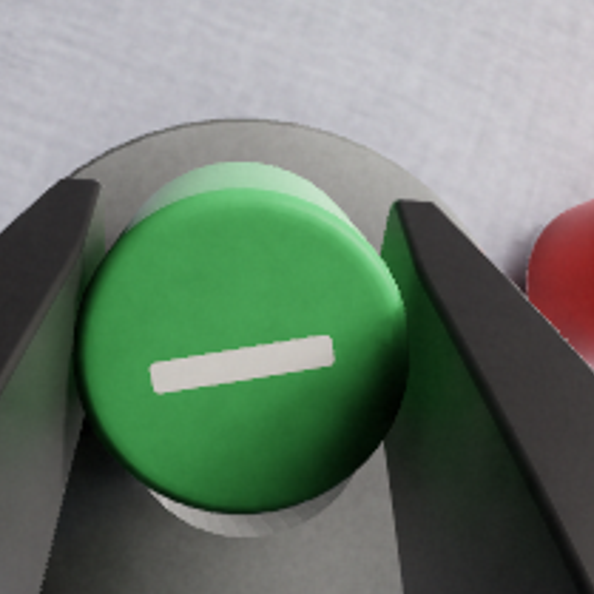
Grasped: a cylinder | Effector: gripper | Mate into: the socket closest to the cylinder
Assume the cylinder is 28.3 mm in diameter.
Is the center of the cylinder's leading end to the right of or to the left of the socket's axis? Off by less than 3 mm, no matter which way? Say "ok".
ok

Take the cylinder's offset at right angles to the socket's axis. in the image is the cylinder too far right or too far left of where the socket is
too far left

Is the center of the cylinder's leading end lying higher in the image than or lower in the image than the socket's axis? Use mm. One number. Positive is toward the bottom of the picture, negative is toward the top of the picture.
-14.1

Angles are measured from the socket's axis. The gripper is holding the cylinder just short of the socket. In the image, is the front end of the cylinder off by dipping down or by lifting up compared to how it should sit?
up

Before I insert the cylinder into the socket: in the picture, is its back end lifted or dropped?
Dropped

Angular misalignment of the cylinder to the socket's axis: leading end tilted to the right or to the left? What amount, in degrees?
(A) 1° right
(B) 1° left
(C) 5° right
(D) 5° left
C

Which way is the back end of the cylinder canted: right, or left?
It's canted left.

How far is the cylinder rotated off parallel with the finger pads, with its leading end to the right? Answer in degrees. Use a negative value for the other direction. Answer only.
1

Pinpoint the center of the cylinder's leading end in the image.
(239, 288)

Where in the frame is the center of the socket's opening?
(248, 413)

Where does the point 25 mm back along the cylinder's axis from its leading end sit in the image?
(241, 349)

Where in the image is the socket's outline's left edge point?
(122, 413)

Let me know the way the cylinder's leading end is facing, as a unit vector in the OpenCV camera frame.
[0.08, -0.25, 0.97]

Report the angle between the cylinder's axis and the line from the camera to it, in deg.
12°

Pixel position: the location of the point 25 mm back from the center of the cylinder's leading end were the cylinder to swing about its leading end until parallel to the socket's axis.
(267, 263)
